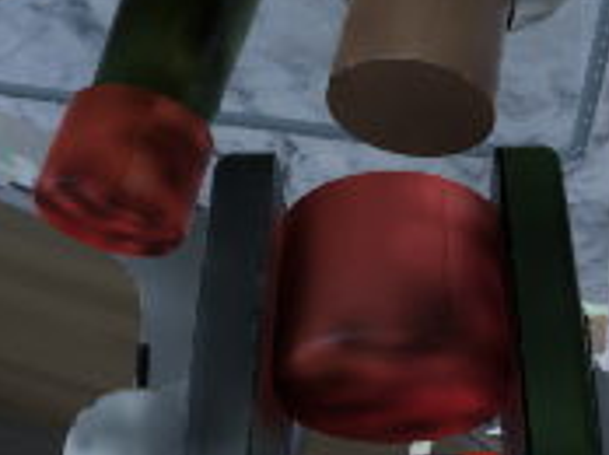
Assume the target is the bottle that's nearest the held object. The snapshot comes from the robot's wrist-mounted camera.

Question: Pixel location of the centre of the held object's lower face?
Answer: [392, 239]

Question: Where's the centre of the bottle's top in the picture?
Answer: [409, 111]

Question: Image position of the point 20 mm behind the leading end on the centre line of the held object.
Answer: [394, 398]

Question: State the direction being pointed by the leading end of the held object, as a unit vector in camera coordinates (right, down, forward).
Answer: [-0.04, -0.73, 0.69]

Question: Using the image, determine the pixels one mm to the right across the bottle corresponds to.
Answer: 8.1

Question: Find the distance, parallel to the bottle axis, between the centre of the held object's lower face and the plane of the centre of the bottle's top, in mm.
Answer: 18 mm

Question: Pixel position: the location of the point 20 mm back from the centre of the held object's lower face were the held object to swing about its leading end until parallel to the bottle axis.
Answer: [363, 406]

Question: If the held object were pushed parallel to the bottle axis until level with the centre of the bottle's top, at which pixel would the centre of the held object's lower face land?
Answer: [414, 112]

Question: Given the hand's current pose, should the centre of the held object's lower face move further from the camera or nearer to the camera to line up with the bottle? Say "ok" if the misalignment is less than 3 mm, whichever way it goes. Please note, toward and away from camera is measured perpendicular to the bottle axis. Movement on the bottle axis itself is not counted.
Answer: ok

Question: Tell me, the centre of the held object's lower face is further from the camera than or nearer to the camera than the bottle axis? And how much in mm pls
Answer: 0 mm

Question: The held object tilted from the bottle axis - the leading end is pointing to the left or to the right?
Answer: left

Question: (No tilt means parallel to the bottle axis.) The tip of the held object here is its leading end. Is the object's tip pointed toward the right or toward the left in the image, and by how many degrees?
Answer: Toward the left, 8°

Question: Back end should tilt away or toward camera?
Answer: away
